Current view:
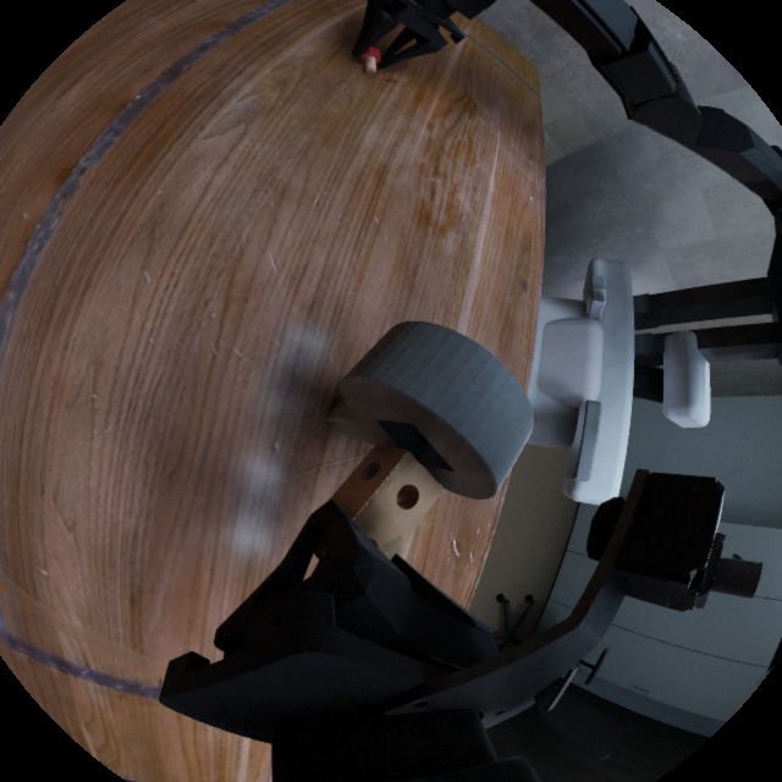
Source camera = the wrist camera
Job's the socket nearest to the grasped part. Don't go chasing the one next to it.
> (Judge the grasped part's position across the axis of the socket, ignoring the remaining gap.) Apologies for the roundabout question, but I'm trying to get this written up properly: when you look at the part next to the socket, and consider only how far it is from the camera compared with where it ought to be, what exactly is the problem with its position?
It's too far from the camera
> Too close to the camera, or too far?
Too far.
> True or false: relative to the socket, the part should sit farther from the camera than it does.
False
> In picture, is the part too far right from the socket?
Yes
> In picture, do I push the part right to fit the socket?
No
